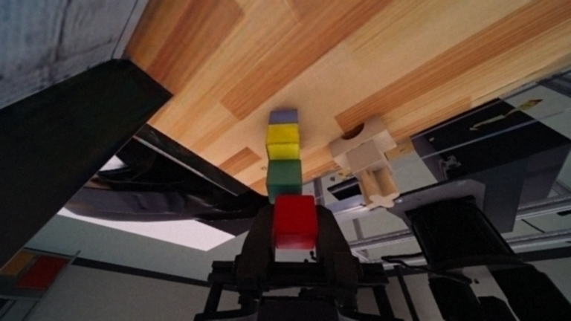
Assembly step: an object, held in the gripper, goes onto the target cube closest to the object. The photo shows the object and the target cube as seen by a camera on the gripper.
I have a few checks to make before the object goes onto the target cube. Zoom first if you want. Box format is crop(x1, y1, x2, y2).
crop(240, 150, 340, 250)
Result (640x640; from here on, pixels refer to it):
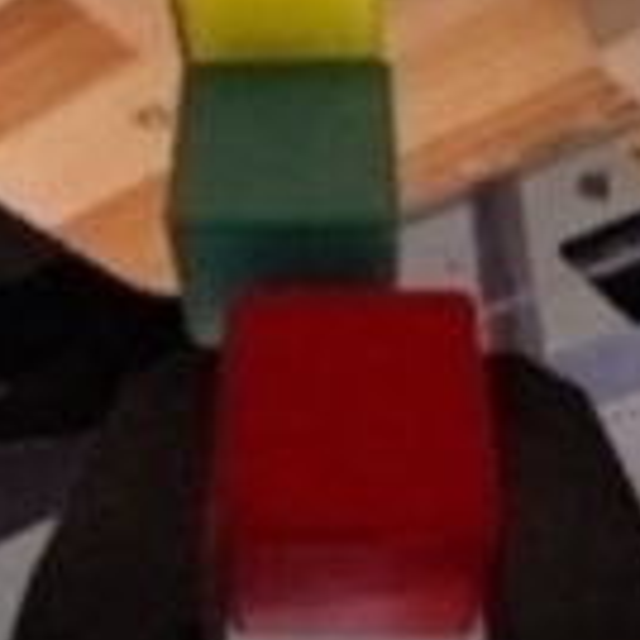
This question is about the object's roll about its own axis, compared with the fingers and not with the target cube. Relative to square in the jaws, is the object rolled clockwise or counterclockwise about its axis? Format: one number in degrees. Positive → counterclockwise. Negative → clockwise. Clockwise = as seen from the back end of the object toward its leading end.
0
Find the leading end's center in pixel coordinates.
[350, 353]
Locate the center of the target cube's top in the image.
[287, 291]
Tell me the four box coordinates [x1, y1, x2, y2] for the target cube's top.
[163, 223, 399, 350]
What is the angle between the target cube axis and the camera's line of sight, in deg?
58
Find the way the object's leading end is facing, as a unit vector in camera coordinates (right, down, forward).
[0.02, -0.71, 0.70]
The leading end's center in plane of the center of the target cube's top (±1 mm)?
no
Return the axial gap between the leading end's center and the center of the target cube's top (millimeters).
9
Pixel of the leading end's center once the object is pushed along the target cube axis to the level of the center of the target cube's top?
[348, 292]
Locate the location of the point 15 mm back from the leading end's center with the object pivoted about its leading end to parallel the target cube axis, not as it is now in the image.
[352, 468]
